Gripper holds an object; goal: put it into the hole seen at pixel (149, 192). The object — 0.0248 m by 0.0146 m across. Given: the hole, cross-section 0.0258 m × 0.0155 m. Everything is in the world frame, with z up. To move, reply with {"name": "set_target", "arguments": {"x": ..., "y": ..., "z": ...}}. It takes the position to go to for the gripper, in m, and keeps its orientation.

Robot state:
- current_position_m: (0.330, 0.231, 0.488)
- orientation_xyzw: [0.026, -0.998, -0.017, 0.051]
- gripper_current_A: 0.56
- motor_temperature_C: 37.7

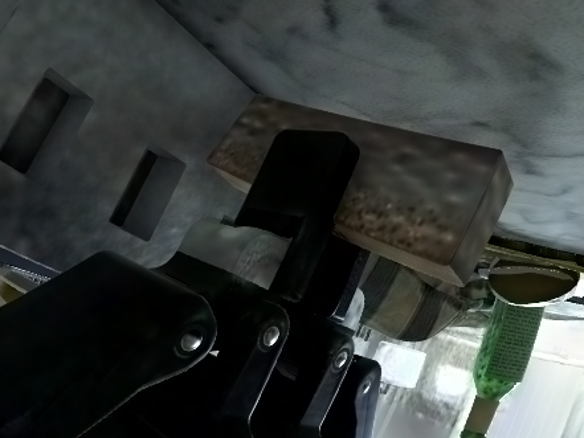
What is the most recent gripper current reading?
0.56 A
